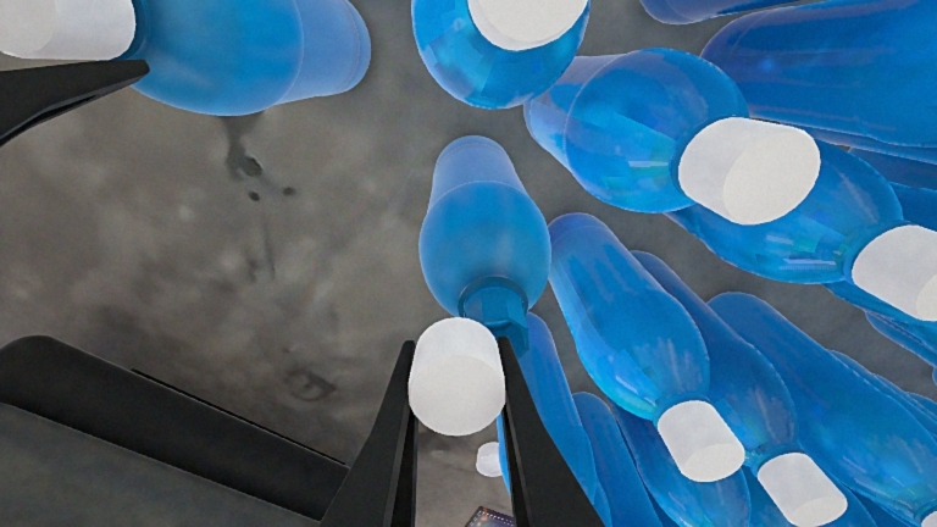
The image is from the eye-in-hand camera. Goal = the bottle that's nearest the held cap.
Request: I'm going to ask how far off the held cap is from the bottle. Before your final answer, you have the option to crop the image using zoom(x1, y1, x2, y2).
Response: zoom(300, 247, 580, 527)
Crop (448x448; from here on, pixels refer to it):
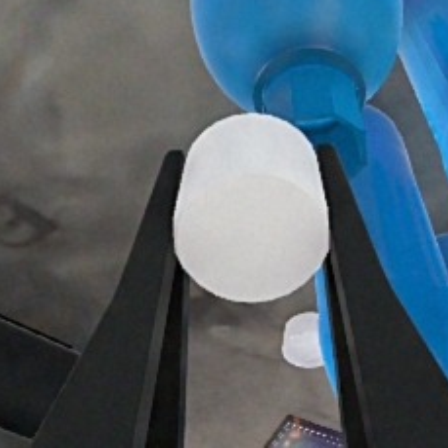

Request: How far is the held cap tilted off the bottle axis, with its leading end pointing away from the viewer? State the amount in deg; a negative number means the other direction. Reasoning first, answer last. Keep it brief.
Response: Leading end at (251, 175)
20 mm back along its center line: (252, 227)
If it were straight, that would be at (251, 243)
The difference has a component of 14.8 px toward the viewer
At about 3.69 px/mm, that's 14.8 / 3.69 = 4.0 mm
Its tail end leans asin(4.0 / 20) = 12° that way, so its leading end points away from the viewer
Answer: 12

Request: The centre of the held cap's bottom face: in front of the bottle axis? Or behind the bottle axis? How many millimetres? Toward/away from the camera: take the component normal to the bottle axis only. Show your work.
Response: Leading end at (251, 175), bottle at (318, 154)
Gap along the axis ≈ 9.5 mm
Pushed straight on, it lands at (251, 148)
Its miss has a component of 10.4 px toward the viewer
Scale that way ≈ 3.25 px/mm
Offset = 10.4 / 3.25 = 3.2 mm
Answer: In front, 3.2 mm
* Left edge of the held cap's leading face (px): (184, 181)
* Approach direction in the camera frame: [-0.03, -0.46, 0.89]
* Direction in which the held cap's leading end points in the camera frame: [-0.03, -0.27, 0.96]
